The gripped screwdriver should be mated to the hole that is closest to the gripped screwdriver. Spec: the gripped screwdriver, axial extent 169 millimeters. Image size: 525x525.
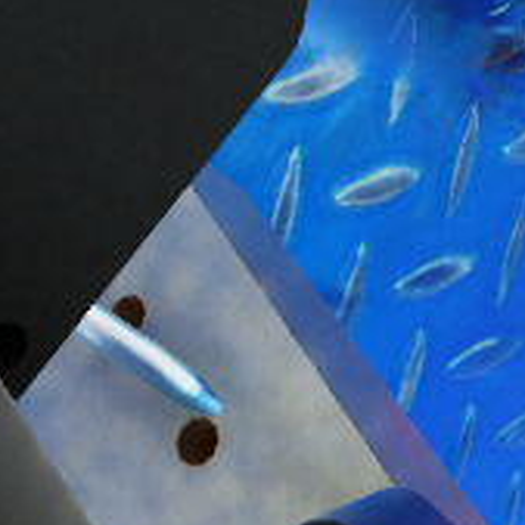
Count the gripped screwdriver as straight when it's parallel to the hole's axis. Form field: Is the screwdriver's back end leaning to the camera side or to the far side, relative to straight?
The back end leans 16° to the far side.
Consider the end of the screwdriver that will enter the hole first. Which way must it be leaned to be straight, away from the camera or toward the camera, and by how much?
Away from the camera, 16°
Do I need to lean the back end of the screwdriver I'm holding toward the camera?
Yes.
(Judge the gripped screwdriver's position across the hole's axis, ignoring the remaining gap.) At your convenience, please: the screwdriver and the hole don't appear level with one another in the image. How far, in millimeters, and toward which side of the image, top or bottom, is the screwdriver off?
Toward the top, 5.6 mm
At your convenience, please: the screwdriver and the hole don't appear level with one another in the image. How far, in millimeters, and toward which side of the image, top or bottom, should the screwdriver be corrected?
Toward the bottom, 5.6 mm
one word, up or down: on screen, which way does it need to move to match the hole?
down
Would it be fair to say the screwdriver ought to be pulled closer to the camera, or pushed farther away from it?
pushed
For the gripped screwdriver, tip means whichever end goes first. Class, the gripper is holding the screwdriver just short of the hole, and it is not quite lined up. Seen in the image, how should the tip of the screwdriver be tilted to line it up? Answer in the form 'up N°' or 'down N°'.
up 3°
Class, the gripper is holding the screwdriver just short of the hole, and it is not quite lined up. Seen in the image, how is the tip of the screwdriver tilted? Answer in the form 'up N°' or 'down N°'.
down 3°
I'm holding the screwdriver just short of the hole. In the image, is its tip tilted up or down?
Down
